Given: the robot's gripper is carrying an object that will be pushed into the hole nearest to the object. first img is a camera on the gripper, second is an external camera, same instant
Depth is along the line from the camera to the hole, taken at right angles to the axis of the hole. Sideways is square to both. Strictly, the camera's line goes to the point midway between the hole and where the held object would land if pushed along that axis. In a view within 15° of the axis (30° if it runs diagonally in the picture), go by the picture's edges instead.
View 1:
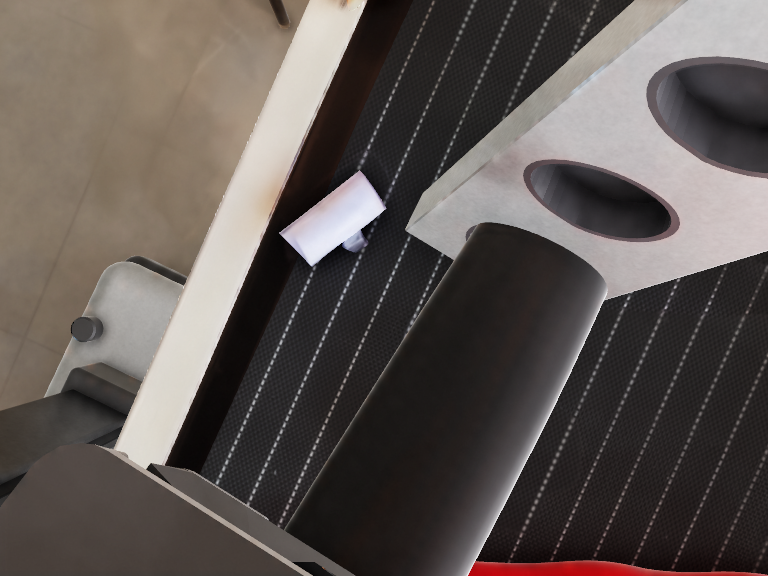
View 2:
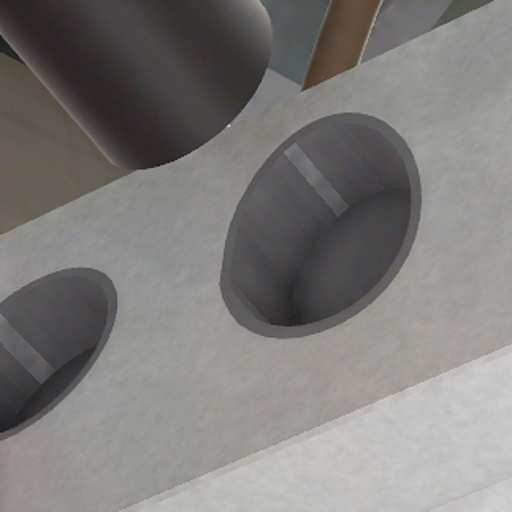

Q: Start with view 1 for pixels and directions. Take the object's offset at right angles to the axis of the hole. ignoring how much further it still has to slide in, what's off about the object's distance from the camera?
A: it's too far
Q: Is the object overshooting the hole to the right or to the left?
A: left
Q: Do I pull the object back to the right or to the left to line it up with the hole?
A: right
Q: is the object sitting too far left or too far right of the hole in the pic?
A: too far left
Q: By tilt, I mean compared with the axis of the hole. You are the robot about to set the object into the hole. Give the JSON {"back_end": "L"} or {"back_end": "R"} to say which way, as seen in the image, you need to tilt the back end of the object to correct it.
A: {"back_end": "R"}
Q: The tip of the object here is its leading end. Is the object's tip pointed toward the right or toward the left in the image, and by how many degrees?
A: Toward the right, 7°
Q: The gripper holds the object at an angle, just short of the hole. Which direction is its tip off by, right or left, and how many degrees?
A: Right, 7 degrees
